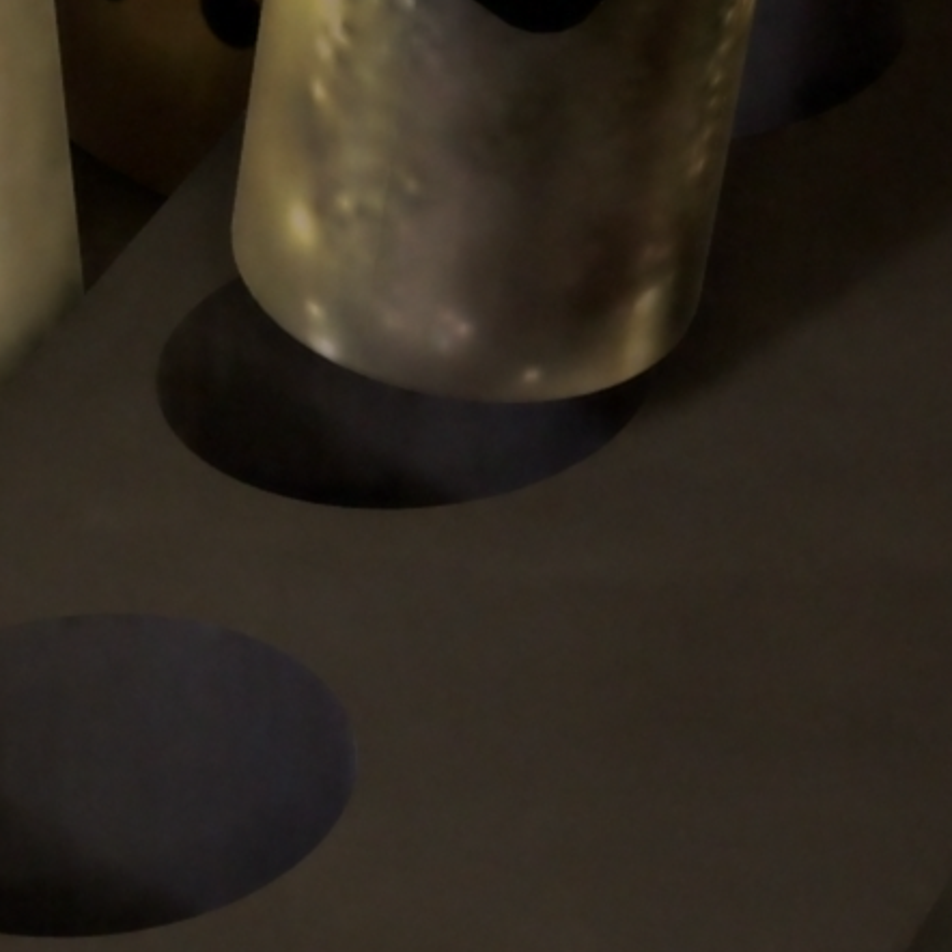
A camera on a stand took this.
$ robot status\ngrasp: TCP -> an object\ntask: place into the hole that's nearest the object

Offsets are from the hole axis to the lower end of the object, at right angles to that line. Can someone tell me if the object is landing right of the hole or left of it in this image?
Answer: It's landing right of it.
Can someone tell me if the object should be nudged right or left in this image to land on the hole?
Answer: It should be nudged left.
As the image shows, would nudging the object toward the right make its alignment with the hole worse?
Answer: Yes
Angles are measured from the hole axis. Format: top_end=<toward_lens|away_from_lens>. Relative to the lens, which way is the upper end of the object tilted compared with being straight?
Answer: top_end=toward_lens
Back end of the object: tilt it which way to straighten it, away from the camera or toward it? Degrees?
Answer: Away from the camera, 3°
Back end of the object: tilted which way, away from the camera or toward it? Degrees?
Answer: Toward the camera, 3°
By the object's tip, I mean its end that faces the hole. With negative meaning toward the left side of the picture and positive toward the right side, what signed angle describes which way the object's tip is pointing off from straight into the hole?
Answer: -10°
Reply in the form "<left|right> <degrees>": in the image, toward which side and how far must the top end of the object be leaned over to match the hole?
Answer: left 10
